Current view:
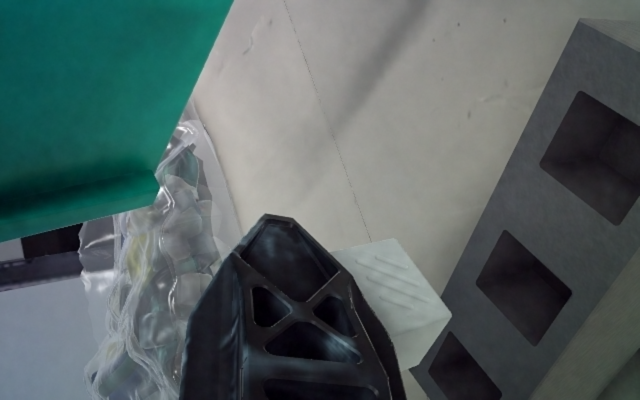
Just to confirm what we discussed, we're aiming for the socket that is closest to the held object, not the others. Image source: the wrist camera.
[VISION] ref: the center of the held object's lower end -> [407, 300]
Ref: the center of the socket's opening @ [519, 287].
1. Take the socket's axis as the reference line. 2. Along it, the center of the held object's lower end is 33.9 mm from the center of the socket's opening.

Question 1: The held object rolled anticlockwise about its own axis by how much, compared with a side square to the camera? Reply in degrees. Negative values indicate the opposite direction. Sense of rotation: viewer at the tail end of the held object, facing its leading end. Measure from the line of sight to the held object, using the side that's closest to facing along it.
+28
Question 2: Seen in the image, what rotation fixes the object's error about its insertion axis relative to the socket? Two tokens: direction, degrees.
anticlockwise 6
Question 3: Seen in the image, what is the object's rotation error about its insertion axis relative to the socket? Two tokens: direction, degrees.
clockwise 6
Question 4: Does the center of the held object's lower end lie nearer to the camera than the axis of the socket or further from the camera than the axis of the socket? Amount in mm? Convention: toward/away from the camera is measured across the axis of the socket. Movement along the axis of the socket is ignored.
nearer, 3.4 mm
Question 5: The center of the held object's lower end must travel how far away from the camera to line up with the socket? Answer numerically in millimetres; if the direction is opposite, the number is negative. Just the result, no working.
+3.4
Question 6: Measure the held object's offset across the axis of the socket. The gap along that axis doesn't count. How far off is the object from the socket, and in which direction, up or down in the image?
3.8 mm up
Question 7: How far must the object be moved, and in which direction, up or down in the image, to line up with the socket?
3.8 mm down
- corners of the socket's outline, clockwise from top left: [504, 228], [573, 292], [534, 348], [474, 283]
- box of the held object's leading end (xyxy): [368, 235, 455, 366]
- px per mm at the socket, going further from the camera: 3.4
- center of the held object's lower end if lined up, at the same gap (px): [403, 322]
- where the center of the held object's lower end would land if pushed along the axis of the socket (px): [524, 268]
